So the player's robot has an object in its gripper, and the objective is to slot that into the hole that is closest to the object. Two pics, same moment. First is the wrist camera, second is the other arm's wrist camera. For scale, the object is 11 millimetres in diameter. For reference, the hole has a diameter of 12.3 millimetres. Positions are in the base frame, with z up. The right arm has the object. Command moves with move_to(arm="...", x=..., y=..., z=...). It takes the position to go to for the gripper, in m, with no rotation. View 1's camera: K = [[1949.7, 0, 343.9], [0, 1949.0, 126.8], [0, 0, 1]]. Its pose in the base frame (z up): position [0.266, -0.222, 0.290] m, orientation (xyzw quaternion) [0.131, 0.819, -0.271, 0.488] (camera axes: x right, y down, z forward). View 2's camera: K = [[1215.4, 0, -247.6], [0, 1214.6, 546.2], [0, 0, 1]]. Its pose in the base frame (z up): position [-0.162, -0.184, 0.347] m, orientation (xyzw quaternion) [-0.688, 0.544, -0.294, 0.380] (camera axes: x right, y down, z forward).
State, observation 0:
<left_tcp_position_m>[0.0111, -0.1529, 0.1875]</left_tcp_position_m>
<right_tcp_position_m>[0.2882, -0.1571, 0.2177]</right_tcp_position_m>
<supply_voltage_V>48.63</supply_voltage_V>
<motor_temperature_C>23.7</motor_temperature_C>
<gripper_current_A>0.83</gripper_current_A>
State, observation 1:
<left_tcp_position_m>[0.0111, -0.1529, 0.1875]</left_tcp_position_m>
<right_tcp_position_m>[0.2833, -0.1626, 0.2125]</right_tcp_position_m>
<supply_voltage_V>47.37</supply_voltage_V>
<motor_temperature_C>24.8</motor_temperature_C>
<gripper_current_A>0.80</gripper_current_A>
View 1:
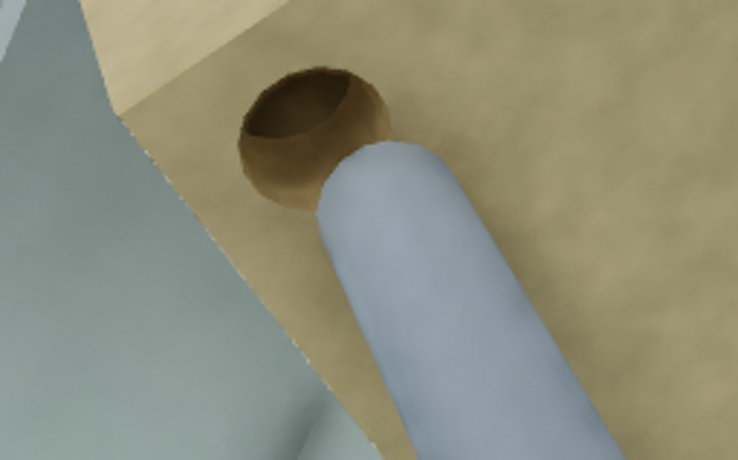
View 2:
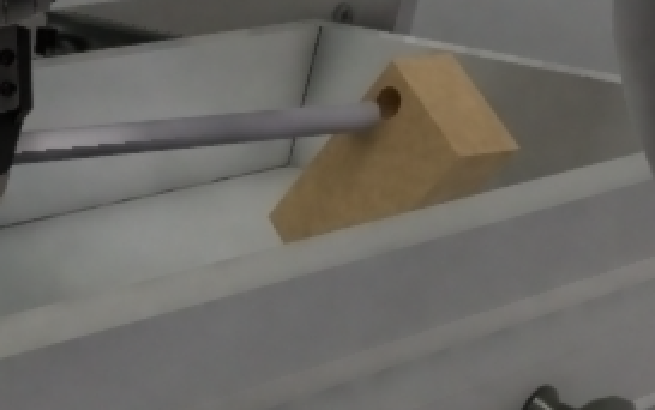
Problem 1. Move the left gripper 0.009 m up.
move_to(arm="left", x=0.0111, y=-0.1529, z=0.1965)

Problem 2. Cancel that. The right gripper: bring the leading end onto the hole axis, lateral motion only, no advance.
move_to(arm="right", x=0.2830, y=-0.1628, z=0.2170)

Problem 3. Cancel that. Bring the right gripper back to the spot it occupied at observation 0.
move_to(arm="right", x=0.2882, y=-0.1571, z=0.2177)
